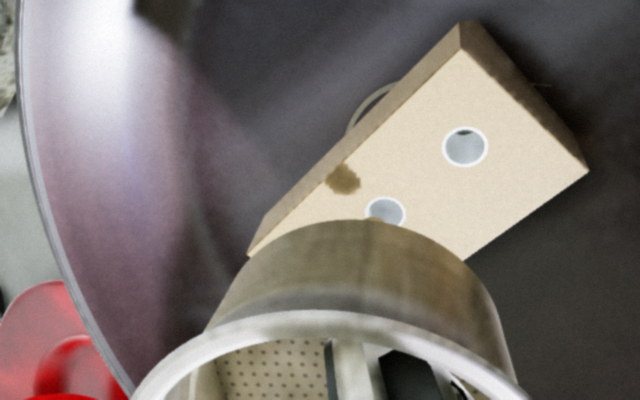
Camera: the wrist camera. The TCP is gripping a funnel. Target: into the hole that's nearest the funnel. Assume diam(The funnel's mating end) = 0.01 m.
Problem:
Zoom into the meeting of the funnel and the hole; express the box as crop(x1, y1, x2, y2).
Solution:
crop(270, 150, 470, 350)
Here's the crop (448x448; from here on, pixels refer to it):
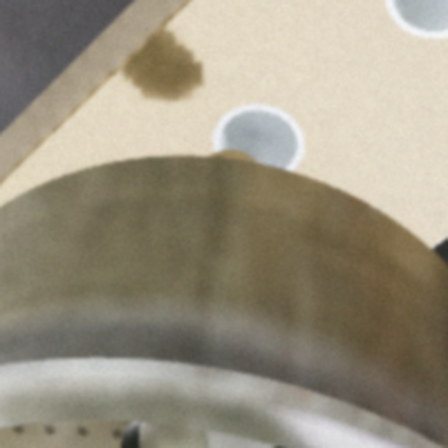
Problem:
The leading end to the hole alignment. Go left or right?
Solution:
right
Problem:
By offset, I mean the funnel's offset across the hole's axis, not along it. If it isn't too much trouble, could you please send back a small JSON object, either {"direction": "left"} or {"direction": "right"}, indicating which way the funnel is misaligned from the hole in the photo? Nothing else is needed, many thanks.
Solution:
{"direction": "left"}
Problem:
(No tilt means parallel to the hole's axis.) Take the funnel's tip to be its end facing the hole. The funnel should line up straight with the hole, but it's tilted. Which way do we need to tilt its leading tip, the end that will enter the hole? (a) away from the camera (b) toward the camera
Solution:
b
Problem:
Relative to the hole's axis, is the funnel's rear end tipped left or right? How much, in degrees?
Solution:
right, 2°
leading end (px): (230, 183)
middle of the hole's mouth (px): (258, 143)
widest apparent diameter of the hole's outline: 78 px
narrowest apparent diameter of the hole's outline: 65 px
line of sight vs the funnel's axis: 26°
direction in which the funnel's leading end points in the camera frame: [0.14, -0.38, 0.91]
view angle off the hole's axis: 33°
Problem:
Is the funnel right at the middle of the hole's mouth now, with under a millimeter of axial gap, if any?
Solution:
no
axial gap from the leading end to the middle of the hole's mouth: 11 mm
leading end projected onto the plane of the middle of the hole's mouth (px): (239, 139)
